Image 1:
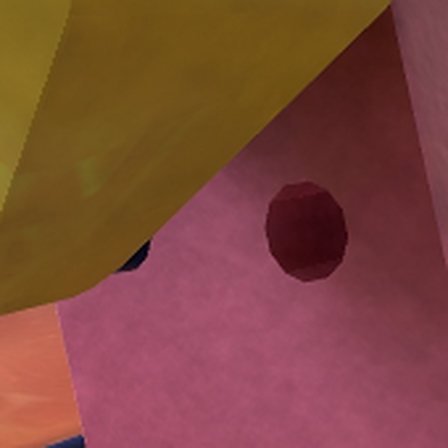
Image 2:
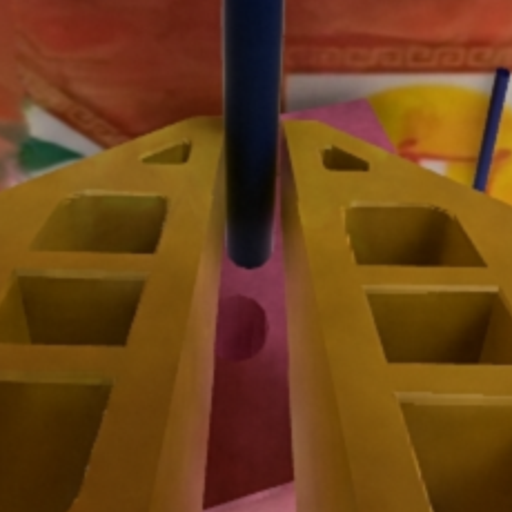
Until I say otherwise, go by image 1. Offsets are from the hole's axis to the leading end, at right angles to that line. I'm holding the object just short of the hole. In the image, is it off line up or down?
up
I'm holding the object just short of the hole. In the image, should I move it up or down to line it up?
down
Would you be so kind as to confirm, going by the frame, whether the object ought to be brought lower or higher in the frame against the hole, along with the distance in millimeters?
Lower, 3.2 mm
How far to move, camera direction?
1.1 mm toward the camera.
